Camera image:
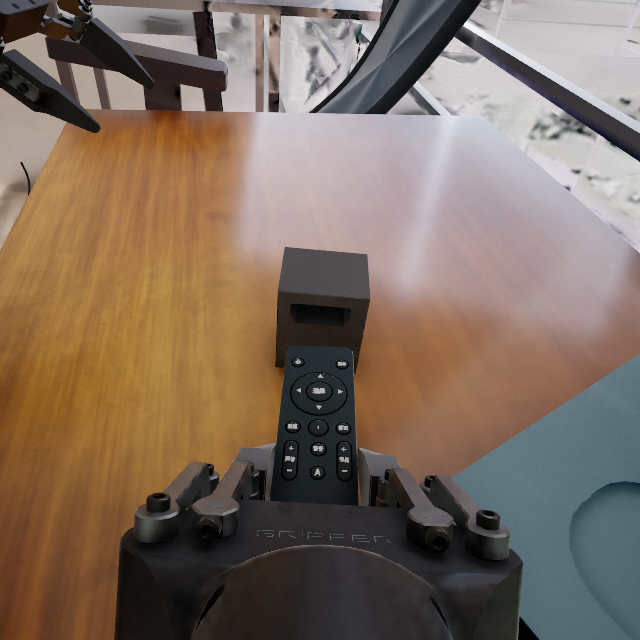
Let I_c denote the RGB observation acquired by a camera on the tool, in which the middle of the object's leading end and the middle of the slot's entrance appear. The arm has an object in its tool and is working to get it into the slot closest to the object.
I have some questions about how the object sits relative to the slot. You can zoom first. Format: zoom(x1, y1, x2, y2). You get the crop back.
zoom(130, 220, 460, 550)
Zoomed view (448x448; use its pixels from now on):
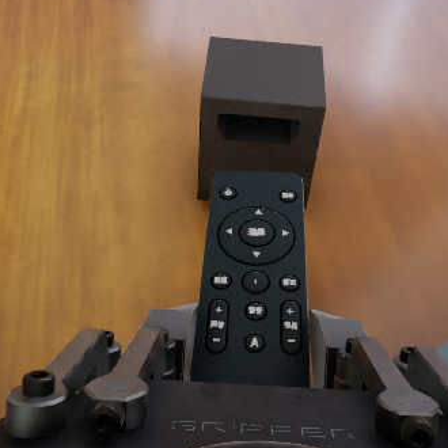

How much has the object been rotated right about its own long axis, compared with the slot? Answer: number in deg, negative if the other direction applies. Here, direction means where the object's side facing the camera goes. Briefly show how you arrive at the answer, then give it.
Across its leading end, its midline runs from [216, 182] to [298, 185]
Matched to the slot, that would run from [216, 180] to [298, 187]
So it's rolled about 3° left
Answer: -3

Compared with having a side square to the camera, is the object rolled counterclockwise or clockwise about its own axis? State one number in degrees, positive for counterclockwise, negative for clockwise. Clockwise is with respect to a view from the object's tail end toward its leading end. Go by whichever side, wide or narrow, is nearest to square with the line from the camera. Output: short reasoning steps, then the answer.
Across its leading end, its midline runs from [216, 182] to [298, 185]
Square to the camera, that would run from [216, 182] to [298, 185]
So it's rolled about 0°
Answer: 0

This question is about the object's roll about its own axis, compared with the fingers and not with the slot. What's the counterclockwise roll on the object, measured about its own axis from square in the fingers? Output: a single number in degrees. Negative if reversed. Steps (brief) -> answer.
Across its leading end, its midline runs from [216, 182] to [298, 185]
Square in the fingers, that would run from [216, 181] to [298, 186]
So it's rolled about 2° counterclockwise
Answer: +2

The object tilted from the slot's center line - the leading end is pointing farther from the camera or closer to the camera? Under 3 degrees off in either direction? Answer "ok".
ok

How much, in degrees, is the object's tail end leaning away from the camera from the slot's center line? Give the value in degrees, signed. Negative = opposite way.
-2
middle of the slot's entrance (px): [258, 129]
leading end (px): [257, 183]
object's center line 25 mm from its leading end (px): [255, 227]
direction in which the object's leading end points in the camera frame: [0.03, -0.64, 0.77]
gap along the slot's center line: 34.2 mm
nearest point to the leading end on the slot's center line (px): [255, 183]
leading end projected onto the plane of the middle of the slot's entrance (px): [260, 130]
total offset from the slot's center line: 0.7 mm
